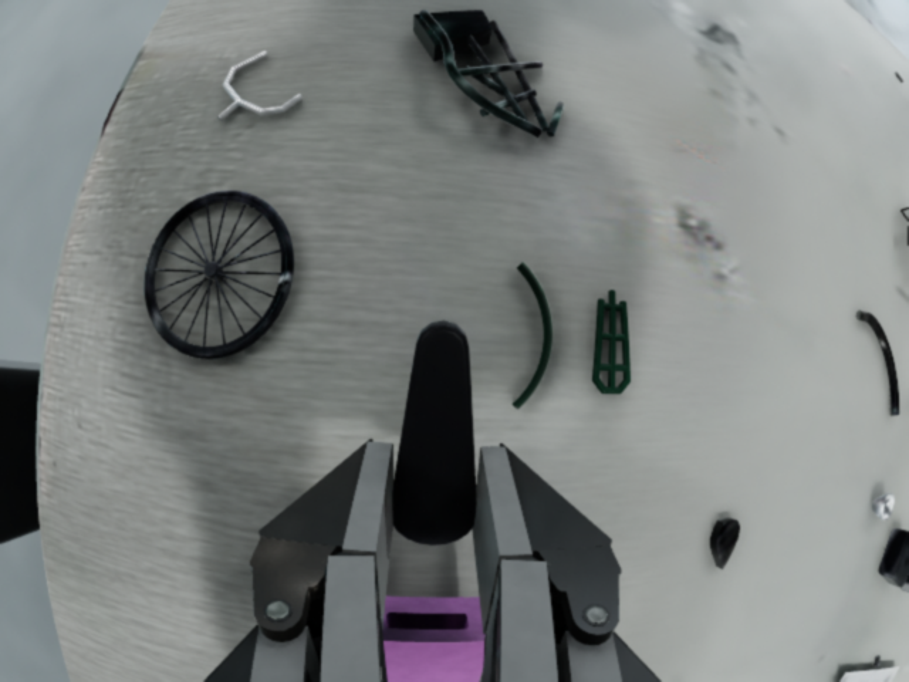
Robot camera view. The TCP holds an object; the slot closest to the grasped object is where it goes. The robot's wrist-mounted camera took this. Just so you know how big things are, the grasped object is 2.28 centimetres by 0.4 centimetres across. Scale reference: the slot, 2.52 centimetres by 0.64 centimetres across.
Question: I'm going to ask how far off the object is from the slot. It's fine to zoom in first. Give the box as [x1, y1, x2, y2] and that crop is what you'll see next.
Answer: [110, 150, 620, 660]
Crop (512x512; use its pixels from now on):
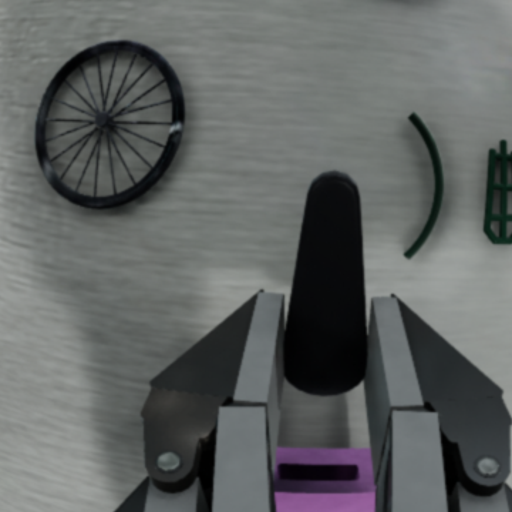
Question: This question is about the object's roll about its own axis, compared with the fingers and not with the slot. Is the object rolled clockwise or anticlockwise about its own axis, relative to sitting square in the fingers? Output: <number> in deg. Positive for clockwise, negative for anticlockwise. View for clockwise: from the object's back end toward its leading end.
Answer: +1
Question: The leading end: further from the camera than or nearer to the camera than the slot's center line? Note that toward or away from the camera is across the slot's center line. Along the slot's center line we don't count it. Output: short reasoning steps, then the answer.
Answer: Leading end at (323, 392), slot at (318, 472)
Gap along the axis ≈ 29.2 mm
Pushed straight in, it lands at (318, 453)
Its miss has a component of 19.2 px further from the camera
Scale that way ≈ 2.44 px/mm
Offset = 19.2 / 2.44 = 7.9 mm
Final answer: Further
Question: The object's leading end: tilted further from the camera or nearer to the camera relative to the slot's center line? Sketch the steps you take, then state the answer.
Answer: If it were straight, the object would be seen about 45° from end-on
It's seen about 41° from end-on
Its back end leans 45 - 41 = 4° nearer to the camera, so its leading end points further from the camera
Final answer: Further
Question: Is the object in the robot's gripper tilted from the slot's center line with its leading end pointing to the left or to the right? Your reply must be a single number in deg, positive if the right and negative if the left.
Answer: +1
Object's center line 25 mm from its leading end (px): (325, 326)
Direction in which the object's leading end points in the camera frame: [-0.06, 0.92, 0.39]
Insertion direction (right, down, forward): [-0.08, 0.94, 0.32]
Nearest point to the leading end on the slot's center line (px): (322, 412)
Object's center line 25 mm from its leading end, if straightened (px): (328, 322)
